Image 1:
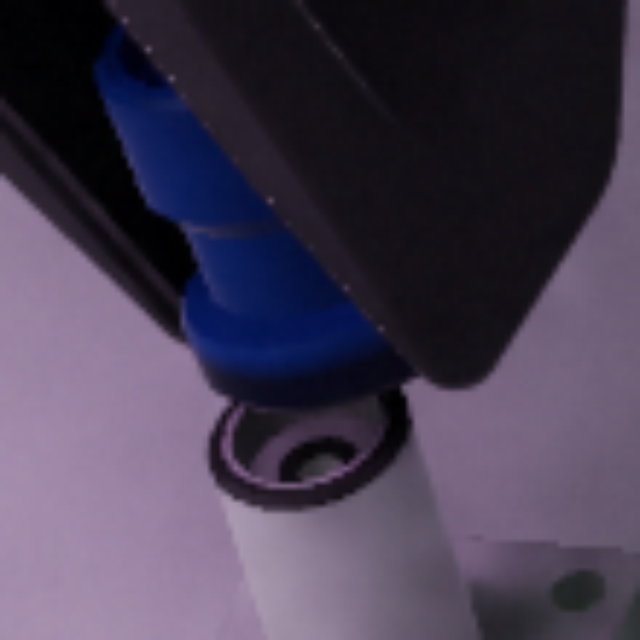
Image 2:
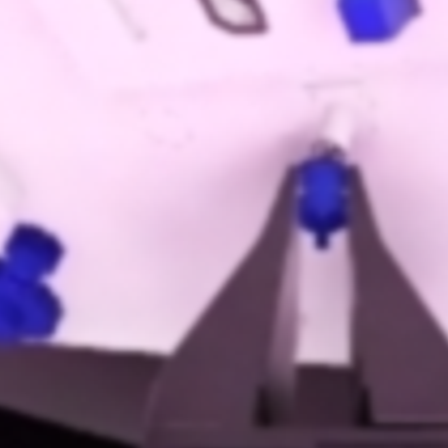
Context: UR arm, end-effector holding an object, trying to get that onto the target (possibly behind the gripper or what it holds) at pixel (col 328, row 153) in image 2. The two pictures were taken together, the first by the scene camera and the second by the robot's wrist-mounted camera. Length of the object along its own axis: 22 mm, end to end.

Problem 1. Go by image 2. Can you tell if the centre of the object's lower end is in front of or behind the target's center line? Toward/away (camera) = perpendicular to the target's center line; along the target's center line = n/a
behind

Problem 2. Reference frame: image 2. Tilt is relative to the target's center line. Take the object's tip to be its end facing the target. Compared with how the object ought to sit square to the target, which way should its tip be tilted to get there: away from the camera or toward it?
Away from the camera

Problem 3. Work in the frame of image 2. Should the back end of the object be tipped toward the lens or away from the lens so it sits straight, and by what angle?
Toward the lens, 2.7°

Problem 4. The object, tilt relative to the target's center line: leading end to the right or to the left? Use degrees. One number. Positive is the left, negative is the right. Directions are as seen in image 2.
13.4
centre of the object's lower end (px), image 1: (363, 320)
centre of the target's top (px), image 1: (306, 427)
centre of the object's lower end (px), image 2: (323, 171)
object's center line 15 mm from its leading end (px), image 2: (322, 223)
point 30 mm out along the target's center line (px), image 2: (296, 251)
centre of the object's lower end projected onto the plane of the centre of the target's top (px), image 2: (326, 164)
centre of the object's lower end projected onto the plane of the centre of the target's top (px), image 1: (378, 365)
